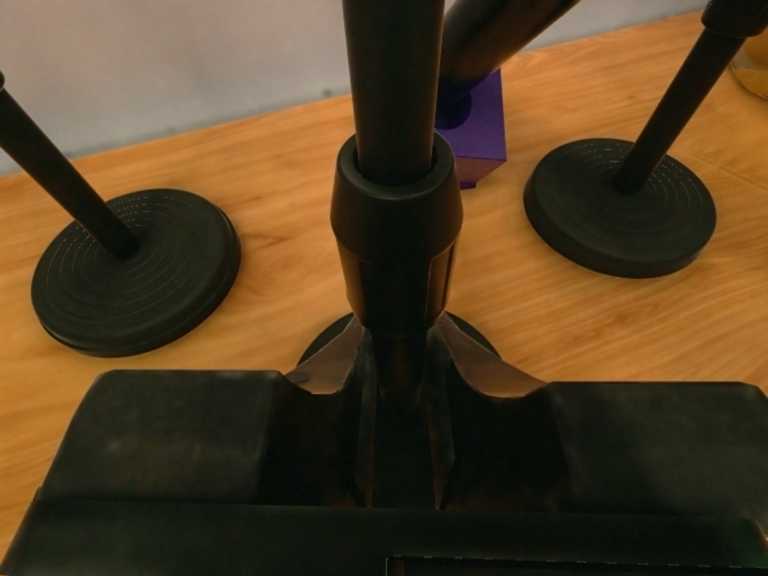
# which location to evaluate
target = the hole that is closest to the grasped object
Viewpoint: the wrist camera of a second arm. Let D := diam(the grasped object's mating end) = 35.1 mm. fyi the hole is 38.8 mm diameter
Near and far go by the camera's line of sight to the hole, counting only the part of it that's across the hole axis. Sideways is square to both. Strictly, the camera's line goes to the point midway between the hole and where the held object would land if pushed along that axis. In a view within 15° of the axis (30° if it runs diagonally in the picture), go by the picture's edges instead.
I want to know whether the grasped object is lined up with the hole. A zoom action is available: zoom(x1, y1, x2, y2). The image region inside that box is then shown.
zoom(370, 0, 570, 200)
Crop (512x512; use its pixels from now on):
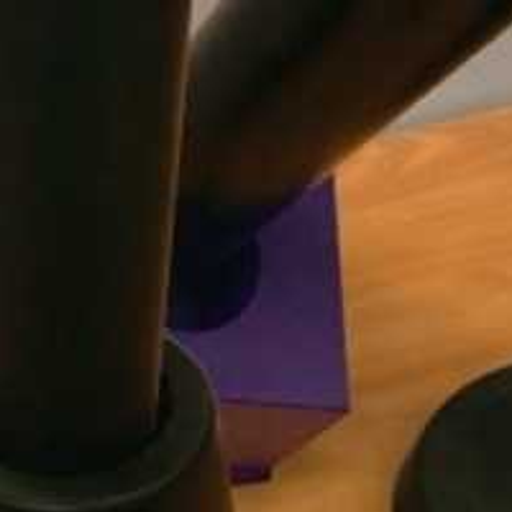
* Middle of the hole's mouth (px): [182, 248]
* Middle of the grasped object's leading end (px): [181, 187]
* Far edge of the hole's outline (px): [224, 188]
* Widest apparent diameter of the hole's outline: 178 px
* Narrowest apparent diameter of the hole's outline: 147 px
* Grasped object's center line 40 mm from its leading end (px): [293, 71]
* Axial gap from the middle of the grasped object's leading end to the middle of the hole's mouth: 8.7 mm
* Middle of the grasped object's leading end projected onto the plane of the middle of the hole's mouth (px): [165, 211]
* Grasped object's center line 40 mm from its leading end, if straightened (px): [275, 46]
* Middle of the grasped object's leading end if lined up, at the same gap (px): [199, 225]
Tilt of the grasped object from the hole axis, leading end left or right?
Left
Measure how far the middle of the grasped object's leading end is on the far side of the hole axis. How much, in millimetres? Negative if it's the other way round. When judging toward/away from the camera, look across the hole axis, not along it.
4.6
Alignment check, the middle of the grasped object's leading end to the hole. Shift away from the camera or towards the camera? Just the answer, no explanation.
Towards
